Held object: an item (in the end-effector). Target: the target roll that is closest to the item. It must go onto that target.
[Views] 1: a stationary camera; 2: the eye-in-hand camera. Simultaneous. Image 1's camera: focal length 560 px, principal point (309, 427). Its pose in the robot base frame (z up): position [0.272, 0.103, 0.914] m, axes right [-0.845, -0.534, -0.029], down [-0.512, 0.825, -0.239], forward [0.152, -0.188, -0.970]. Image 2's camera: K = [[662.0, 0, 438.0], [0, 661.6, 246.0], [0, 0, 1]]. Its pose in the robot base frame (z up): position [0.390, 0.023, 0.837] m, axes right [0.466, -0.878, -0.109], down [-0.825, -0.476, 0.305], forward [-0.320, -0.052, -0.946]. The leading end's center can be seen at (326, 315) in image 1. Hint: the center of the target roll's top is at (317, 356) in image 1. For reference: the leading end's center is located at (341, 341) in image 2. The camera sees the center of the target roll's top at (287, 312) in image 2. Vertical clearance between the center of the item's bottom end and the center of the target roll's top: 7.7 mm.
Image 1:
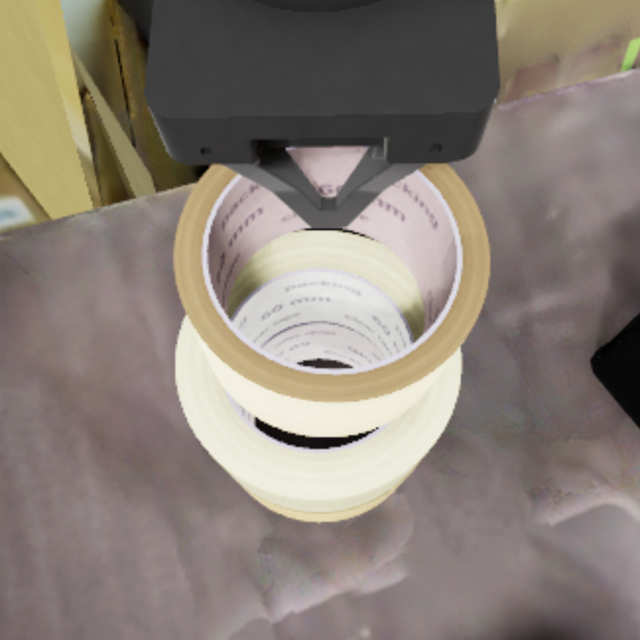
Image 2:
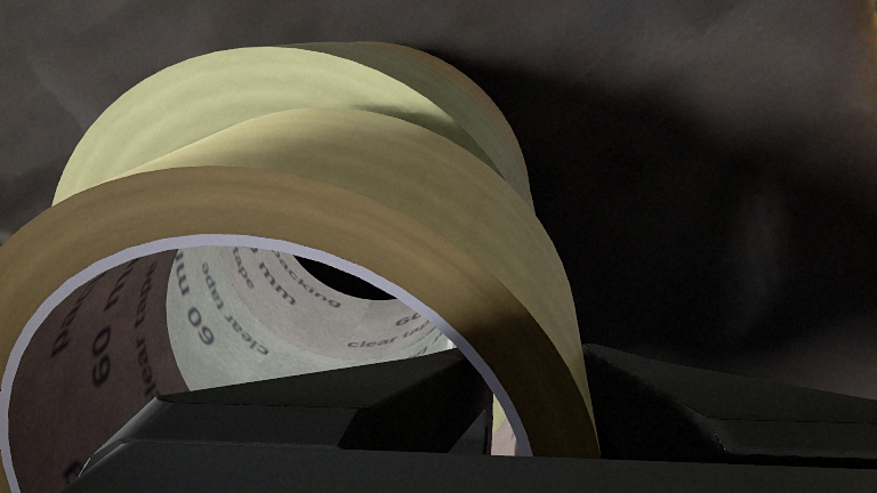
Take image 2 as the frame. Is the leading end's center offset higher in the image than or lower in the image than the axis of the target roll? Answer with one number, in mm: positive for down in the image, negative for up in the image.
2.4
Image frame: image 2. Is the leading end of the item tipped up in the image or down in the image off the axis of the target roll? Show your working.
Leading end at (341, 341)
10 mm back along its center line: (328, 365)
If it were straight, that would be at (328, 363)
The difference has a component of 2.0 px down in the image
At about 4.64 px/mm, that's 2.0 / 4.64 = 0.4 mm
Its tail end leans asin(0.4 / 10) = 2° that way, so its leading end points up in the image
Answer: up
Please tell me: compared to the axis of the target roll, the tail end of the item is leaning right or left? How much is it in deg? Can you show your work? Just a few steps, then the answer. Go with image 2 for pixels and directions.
Leading end at (341, 341)
10 mm back along its center line: (328, 365)
If it were straight, that would be at (328, 363)
The difference has a component of 0.4 px left
At about 5.06 px/mm, that's 0.4 / 5.06 = 0.1 mm
Its tail end leans asin(0.1 / 10) = 1° that way, so its leading end points right
Answer: left, 1°
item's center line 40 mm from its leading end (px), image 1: (331, 260)
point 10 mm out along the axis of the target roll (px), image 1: (317, 346)
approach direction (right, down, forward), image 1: [0.03, 0.24, 0.97]
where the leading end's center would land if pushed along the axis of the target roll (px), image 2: (350, 325)
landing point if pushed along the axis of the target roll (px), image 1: (326, 323)
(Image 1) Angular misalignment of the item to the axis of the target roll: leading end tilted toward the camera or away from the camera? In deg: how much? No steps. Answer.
away, 1°
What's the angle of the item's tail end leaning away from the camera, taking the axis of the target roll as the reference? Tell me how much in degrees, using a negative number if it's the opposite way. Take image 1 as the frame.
-1
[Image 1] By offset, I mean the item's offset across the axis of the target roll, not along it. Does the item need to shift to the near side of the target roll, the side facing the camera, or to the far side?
near
